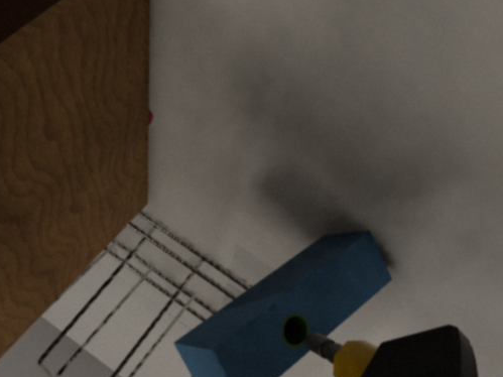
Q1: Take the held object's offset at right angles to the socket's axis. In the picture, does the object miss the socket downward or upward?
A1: It misses downward in the picture.

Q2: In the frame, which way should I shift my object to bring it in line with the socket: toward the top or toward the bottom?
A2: top

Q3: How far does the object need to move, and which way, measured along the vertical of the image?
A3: 2 mm toward the top

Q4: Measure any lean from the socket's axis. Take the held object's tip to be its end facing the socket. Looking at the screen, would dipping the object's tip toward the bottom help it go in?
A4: Yes

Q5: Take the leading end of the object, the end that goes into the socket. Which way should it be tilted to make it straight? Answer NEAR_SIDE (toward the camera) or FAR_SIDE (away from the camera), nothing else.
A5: NEAR_SIDE

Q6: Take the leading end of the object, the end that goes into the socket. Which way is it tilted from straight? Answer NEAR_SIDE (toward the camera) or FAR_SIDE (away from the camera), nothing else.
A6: FAR_SIDE

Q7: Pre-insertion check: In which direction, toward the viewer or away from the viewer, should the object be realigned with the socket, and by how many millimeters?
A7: Away from the viewer, 6 mm
